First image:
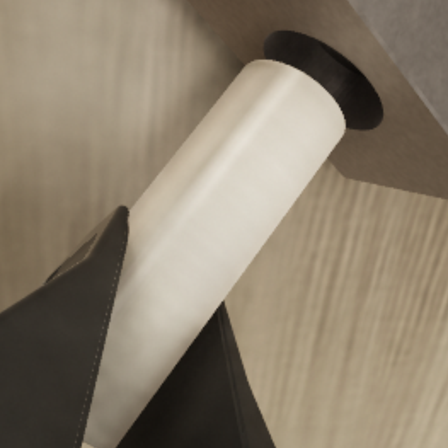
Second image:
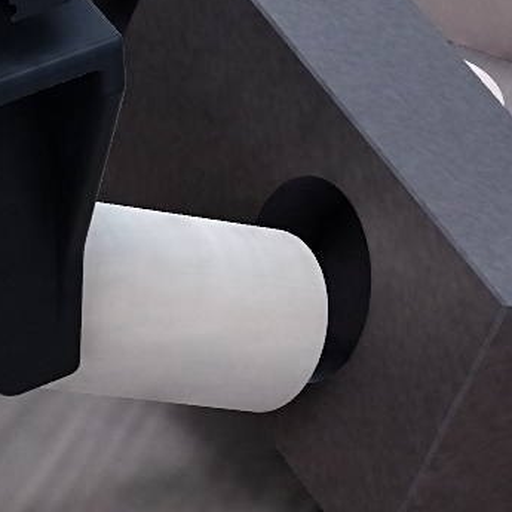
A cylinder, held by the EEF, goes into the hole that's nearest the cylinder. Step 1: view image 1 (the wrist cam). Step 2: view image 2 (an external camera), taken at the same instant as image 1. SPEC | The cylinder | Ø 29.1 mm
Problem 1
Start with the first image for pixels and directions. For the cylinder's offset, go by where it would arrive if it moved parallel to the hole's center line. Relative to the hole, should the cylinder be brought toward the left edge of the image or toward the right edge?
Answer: It should be brought toward the right edge.
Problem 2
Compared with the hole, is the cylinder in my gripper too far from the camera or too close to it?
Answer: It's too far from the camera.
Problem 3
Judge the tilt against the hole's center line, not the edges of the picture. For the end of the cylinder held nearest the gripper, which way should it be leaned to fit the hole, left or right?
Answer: left
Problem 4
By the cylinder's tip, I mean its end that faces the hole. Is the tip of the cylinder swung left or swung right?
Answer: It's swung left.
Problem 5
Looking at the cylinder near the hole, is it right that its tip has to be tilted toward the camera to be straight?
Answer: Yes
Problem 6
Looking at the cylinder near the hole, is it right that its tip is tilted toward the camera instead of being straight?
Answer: No
